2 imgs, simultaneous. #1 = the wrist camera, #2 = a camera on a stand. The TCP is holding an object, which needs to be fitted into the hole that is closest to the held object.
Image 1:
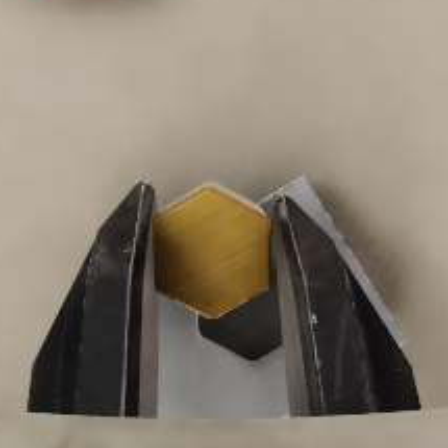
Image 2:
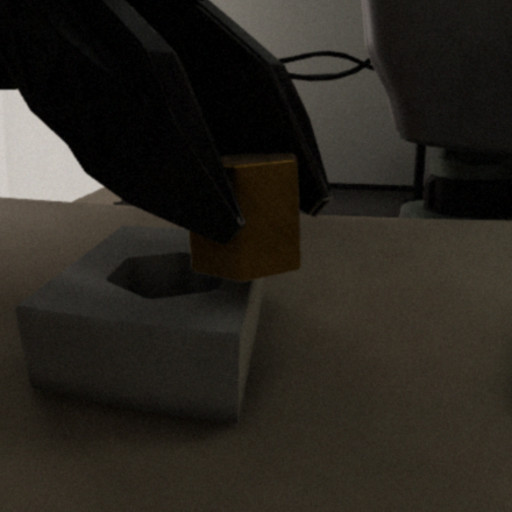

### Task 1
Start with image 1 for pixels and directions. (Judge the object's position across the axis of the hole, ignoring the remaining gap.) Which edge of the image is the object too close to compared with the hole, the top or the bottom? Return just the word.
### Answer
top

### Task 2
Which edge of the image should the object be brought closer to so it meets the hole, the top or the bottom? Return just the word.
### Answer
bottom

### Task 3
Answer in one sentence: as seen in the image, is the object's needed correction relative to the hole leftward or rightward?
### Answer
Its needed correction is rightward.

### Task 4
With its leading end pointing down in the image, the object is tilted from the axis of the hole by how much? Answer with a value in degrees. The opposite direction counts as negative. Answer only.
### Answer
-5

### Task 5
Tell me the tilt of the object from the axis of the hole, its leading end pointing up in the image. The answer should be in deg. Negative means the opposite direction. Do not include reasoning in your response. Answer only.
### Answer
5
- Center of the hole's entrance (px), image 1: (253, 309)
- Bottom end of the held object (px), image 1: (211, 239)
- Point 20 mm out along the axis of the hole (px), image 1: (258, 324)
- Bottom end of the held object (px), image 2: (248, 262)
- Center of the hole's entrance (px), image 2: (168, 272)
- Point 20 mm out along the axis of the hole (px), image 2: (165, 174)
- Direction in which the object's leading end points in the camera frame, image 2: [0.07, 0.99, 0.12]
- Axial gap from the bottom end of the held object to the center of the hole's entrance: 0.34 cm
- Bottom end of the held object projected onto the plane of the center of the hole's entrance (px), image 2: (248, 278)
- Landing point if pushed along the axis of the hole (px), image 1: (211, 238)

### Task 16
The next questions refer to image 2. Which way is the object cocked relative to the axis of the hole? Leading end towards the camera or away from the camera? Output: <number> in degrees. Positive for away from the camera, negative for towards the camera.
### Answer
-3

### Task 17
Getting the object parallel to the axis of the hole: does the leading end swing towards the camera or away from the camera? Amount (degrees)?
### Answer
3 degrees away
